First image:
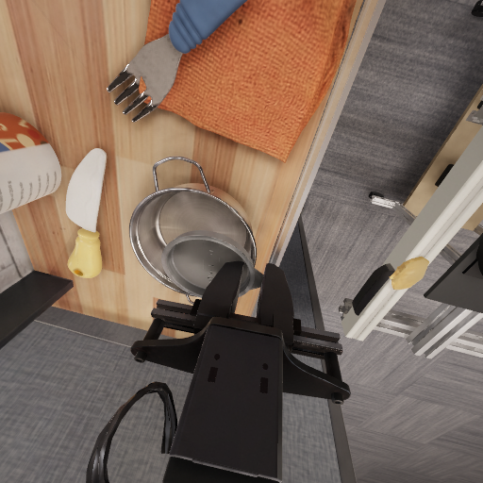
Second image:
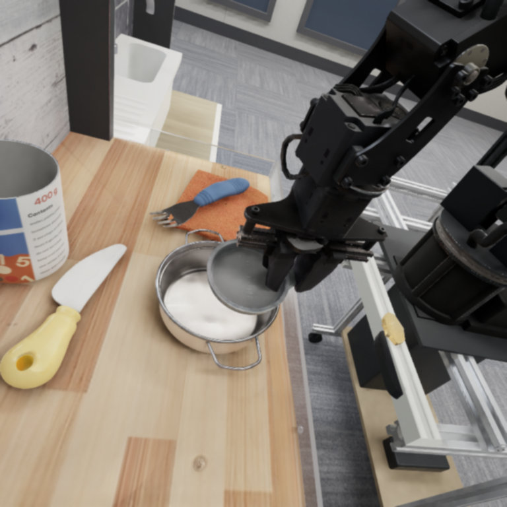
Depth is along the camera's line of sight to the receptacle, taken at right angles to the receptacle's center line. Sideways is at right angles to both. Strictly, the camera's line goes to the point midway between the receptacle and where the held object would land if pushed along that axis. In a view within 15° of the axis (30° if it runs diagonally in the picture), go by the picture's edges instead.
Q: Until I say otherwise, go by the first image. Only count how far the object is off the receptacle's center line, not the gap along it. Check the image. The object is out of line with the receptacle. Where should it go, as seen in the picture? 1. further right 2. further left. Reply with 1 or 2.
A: 2
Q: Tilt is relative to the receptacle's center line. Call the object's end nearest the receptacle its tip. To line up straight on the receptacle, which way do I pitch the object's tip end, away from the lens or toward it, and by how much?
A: Away from the lens, 8°
